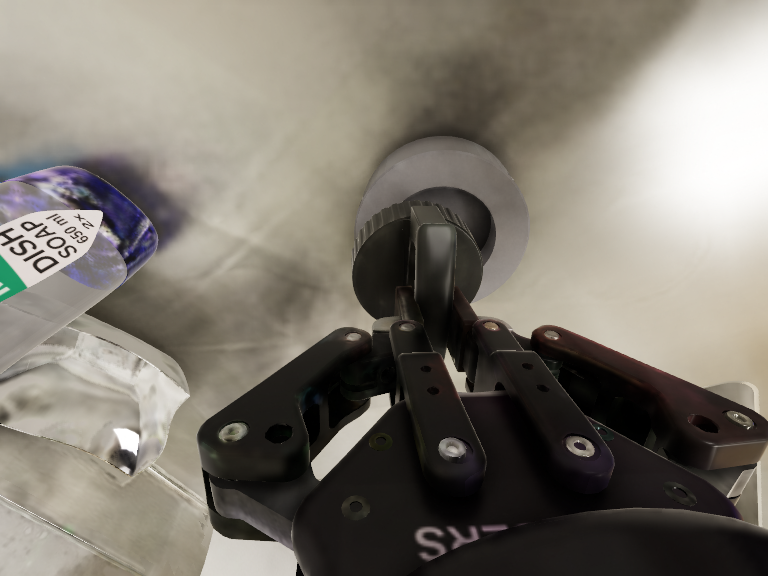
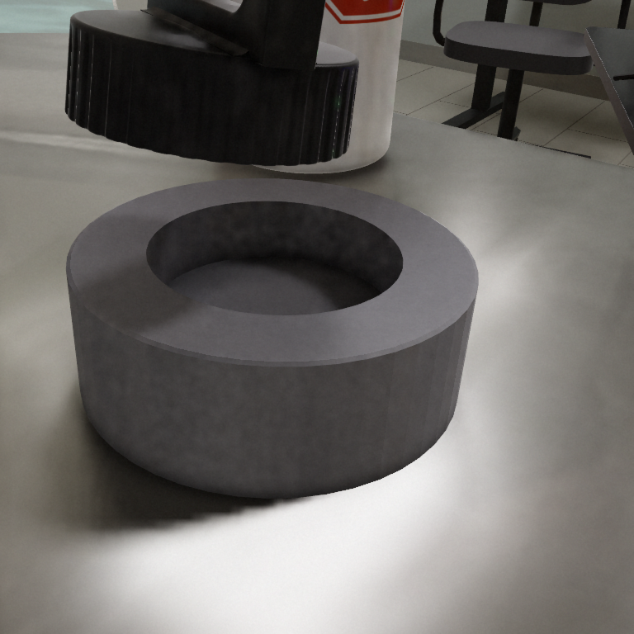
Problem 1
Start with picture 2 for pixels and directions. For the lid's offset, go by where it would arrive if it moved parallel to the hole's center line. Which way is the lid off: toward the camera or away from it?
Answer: Toward the camera, 3.3 mm.
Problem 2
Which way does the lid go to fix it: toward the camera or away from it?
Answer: Away from the camera, 3.3 mm.
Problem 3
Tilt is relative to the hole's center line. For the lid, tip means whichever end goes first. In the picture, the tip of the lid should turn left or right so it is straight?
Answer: right
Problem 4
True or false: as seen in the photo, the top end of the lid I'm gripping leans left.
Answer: False
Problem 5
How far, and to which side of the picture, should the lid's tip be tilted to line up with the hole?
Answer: 6° to the right
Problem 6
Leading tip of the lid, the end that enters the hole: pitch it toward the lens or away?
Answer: Away
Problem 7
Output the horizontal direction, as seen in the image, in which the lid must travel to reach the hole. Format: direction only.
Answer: right
